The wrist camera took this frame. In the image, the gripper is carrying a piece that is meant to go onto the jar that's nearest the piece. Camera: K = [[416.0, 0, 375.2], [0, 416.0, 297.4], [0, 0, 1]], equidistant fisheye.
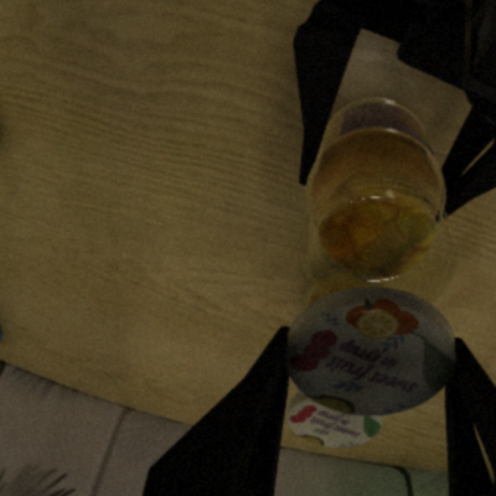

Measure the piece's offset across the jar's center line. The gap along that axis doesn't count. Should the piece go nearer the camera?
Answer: Yes
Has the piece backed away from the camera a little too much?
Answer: Yes
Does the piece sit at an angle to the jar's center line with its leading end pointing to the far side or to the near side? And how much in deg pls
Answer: 1 degree to the near side
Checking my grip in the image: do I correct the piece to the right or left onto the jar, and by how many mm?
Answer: Right, 3.1 mm
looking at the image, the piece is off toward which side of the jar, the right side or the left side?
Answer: the left side
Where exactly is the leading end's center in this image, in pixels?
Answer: (370, 351)
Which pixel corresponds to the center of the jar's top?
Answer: (377, 266)
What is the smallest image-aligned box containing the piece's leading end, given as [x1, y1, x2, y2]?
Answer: [286, 285, 454, 400]
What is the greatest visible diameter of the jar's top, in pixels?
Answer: 159
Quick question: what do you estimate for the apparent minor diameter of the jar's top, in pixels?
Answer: 130
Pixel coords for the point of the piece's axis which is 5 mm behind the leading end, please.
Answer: (370, 362)
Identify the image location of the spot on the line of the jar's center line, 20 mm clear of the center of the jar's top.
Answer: (379, 304)
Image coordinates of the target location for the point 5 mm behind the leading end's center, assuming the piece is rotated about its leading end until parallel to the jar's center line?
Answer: (370, 362)
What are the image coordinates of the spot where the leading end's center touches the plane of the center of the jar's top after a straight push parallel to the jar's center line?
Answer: (370, 324)
